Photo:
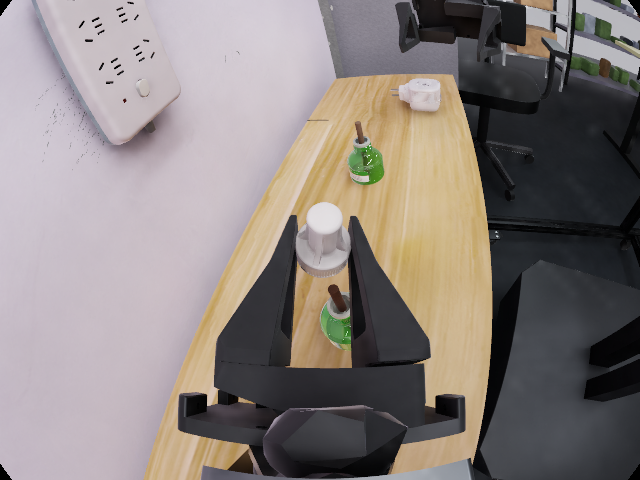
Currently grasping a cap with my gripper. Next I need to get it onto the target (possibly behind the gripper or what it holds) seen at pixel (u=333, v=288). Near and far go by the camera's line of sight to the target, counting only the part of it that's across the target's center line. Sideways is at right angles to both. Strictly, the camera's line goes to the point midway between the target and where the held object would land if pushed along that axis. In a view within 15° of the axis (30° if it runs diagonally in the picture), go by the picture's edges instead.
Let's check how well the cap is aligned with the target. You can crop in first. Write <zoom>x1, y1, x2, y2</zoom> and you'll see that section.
<zoom>260, 190, 380, 310</zoom>
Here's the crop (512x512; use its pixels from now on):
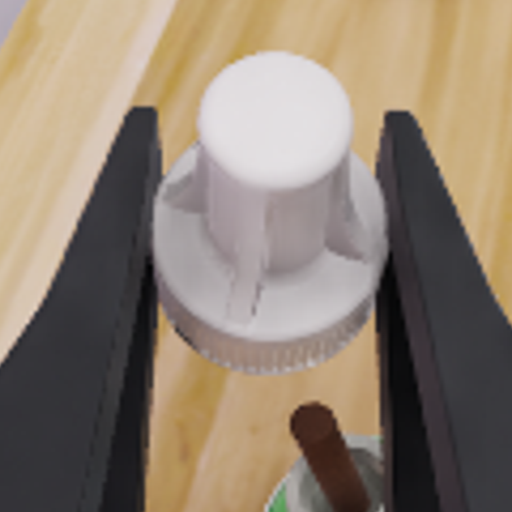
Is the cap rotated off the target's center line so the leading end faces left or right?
Left
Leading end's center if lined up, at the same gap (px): (250, 297)
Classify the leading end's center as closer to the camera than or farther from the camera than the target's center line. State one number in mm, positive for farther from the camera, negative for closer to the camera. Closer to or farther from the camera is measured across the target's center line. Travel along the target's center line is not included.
+3.3
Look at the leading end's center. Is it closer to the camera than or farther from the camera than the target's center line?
Farther
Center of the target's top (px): (311, 421)
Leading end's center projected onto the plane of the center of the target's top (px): (325, 394)
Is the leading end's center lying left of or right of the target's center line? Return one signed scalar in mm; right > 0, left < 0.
+3.7
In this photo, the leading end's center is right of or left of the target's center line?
Right
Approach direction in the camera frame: [0.25, 0.59, 0.77]
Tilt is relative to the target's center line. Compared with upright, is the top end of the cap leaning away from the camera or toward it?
toward
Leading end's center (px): (267, 265)
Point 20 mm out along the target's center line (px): (280, 358)
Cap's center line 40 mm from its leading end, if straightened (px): (171, 51)
